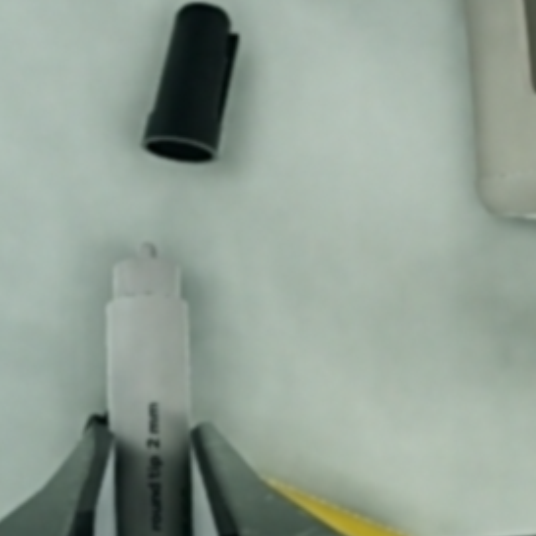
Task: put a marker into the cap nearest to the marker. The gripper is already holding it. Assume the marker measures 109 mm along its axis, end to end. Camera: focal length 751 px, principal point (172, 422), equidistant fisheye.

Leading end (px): (147, 242)
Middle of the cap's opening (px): (179, 151)
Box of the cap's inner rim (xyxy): [146, 139, 213, 162]
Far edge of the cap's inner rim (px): (177, 160)
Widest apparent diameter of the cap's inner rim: 68 px
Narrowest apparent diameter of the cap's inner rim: 20 px
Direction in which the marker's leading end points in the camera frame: [-0.03, -0.99, 0.11]
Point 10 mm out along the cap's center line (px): (171, 196)

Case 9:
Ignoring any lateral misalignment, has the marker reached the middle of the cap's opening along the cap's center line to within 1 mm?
No
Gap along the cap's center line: 20.6 mm
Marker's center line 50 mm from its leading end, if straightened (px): (106, 488)
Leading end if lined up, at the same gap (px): (163, 246)
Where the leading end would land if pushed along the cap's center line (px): (164, 146)

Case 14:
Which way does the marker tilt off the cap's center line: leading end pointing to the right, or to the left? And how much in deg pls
Left, 10°

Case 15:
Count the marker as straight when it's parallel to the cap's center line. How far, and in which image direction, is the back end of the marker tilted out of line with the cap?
10° to the right

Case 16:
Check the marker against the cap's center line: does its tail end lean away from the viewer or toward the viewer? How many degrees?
Toward, 10°
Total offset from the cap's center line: 3.6 mm
